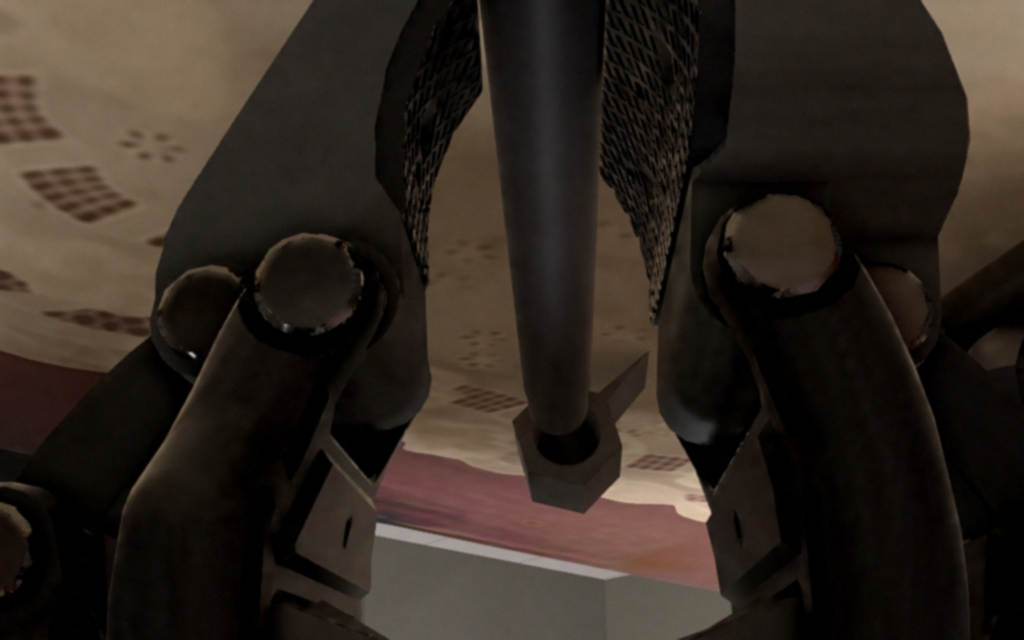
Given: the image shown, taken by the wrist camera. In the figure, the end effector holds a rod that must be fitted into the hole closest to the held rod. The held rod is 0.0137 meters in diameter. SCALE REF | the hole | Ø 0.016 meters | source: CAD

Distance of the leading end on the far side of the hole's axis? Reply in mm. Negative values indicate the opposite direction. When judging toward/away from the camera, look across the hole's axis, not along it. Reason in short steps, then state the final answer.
Leading end at (557, 407), hole at (566, 432)
Gap along the axis ≈ 25.6 mm
Pushed straight in, it lands at (560, 443)
Its miss has a component of 10.3 px closer to the camera
Scale that way ≈ 4.06 px/mm
Offset = 10.3 / 4.06 = 2.5 mm
Answer: -2.5

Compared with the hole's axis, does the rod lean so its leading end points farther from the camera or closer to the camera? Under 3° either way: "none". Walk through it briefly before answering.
If it were straight, the rod would be seen about 19° from end-on
It's seen about 18° from end-on
Its back end leans 19 - 18 = 1° closer to the camera, so its leading end points farther from the camera
Answer: none

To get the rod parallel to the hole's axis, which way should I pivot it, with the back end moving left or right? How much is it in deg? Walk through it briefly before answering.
Leading end at (557, 407)
50 mm back along its center line: (554, 320)
If it were straight, that would be at (550, 315)
The difference has a component of 3.6 px right
At about 5.61 px/mm, that's 3.6 / 5.61 = 0.6 mm
Its back end leans asin(0.6 / 50) = 1° that way, so its leading end points left
Answer: left, 1°

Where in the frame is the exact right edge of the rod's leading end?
(587, 405)

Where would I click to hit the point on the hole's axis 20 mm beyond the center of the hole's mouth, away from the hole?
(565, 404)

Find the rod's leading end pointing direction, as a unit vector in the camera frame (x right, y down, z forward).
[0.05, 0.38, 0.92]
